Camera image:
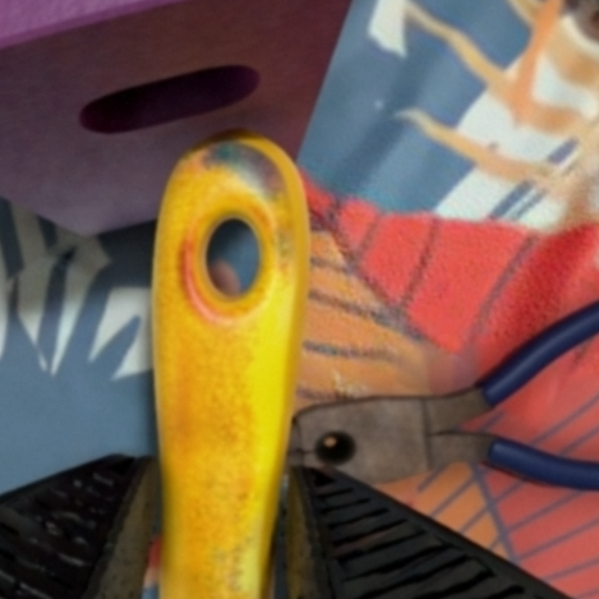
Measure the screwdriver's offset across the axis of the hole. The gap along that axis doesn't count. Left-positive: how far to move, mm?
7.1 mm

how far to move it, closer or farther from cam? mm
closer, 11.7 mm

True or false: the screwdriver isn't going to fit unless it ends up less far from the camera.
True

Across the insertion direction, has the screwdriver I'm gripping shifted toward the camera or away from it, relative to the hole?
It has shifted away from the camera.

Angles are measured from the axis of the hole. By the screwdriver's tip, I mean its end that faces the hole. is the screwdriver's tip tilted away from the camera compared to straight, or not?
no

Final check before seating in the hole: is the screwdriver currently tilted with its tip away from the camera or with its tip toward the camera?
It is tilted with its tip 4° toward the camera.

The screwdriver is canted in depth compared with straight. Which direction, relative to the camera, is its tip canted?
Toward the camera

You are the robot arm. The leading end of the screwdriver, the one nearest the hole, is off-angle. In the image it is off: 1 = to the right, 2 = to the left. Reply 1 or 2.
1
